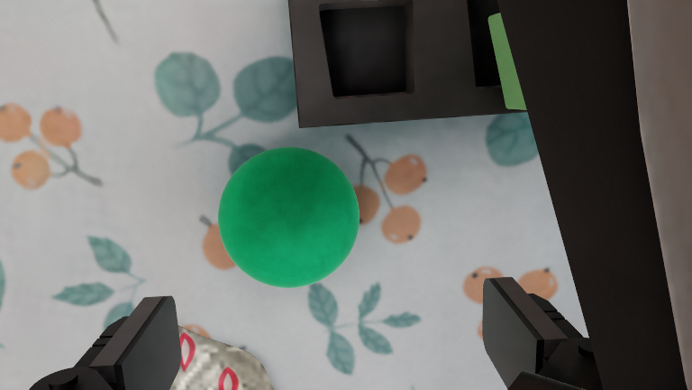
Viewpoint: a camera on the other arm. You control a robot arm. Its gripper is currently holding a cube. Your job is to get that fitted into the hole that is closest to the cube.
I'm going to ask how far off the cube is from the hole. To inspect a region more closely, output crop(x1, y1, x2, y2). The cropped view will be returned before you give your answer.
crop(462, 0, 692, 230)
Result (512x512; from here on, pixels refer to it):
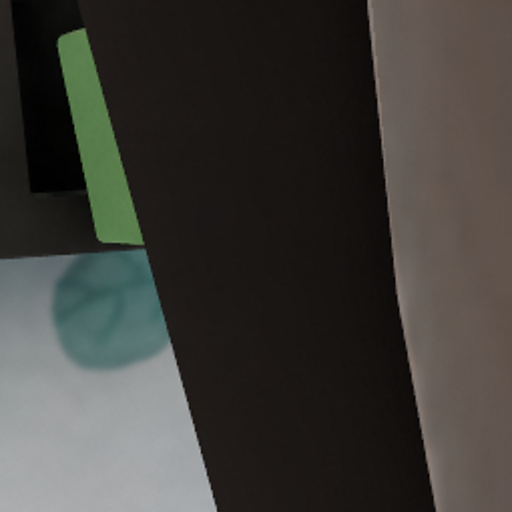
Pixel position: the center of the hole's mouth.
[113, 88]
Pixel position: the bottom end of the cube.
[165, 125]
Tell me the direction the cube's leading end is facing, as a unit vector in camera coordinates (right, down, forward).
[-0.11, -0.18, 0.98]
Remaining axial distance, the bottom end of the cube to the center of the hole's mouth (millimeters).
7.9 mm
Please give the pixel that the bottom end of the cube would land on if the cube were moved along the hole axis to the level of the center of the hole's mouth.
[148, 127]
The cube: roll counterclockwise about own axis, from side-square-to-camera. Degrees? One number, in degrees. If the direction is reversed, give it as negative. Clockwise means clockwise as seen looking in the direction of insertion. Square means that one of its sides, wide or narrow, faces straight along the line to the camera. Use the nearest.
1
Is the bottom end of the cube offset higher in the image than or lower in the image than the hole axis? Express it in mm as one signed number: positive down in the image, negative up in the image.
7.8
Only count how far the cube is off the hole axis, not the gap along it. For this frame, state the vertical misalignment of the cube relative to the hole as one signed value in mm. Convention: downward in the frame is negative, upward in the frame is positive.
-7.8 mm
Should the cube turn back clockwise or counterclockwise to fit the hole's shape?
clockwise
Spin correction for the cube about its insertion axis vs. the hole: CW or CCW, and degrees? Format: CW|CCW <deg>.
CW 6
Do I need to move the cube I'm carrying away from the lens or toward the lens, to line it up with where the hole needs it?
I need to move it toward the lens.
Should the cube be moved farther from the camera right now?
No
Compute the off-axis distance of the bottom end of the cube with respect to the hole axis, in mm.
10.1 mm
